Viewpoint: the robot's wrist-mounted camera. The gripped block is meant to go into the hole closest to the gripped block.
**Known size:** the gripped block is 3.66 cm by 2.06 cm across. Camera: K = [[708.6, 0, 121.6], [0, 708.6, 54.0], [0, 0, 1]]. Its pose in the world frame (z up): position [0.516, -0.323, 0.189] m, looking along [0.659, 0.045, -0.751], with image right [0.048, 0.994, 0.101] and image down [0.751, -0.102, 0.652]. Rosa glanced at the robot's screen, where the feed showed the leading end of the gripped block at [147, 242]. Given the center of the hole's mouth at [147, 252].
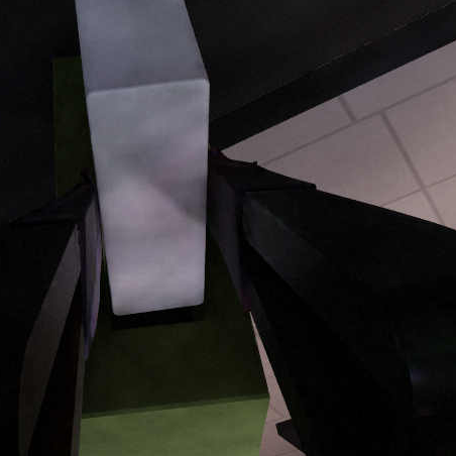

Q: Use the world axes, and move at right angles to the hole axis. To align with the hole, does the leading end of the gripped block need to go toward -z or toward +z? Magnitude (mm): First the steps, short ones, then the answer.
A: Move to the right ≈ -0.2 mm, along [0.00, 1.00, 0.09]
Move away from the viewer ≈ -2.1 mm, along [0.00, 0.09, -1.00]
z: -0.2 × 0.09 + -2.1 × -1.0 = 2.1 mm
So: +z, 2.1 mm

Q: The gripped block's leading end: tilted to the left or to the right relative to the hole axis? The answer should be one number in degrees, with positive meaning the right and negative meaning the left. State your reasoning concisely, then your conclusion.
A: Leading end at [147, 242]
50 mm back along its center line: [138, 93]
If it were straight, that would be at [141, 97]
The difference has a component of 2.9 px to the left
At about 5.05 px/mm, that's 2.9 / 5.05 = 0.6 mm
Its back end leans asin(0.6 / 50) = 1° that way, so its leading end points to the right
So: +1

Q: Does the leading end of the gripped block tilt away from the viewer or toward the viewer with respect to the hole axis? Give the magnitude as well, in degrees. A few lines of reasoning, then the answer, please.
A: If it were straight, the gripped block would be seen about 34° from end-on
It's seen about 35° from end-on
Its back end leans 35 - 34 = 1° away from the viewer, so its leading end points toward the viewer
So: toward, 1°

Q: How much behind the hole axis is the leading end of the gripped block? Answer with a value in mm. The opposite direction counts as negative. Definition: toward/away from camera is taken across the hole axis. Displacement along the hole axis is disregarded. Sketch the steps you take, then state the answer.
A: Leading end at [147, 242], hole at [147, 252]
Gap along the axis ≈ 1.0 mm
Pushed straight in, it lands at [147, 245]
Its miss has a component of 7.5 px away from the viewer
Scale that way ≈ 3.55 px/mm
Offset = 7.5 / 3.55 = 2.1 mm
So: +2.1

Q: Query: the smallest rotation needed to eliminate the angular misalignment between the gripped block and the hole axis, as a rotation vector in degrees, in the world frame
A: [0, 1, -1]

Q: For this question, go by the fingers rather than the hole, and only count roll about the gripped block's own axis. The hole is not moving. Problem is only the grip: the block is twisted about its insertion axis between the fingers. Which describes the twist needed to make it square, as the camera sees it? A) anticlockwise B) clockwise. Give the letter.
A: B

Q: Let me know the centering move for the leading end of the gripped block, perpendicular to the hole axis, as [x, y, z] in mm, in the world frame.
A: [0.0, -0.4, 2.1]

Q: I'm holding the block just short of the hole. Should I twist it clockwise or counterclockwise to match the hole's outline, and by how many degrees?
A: Clockwise, 2 degrees.

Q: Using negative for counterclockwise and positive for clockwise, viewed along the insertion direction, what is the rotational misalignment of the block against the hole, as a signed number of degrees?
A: -2°

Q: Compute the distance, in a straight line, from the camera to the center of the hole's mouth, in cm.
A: 17.9 cm

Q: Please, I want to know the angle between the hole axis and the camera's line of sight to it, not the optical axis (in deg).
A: 33°

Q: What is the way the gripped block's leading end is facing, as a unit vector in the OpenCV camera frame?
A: [0.06, 0.76, 0.64]

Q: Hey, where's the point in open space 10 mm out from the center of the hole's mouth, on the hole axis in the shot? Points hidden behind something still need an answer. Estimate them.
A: [146, 228]
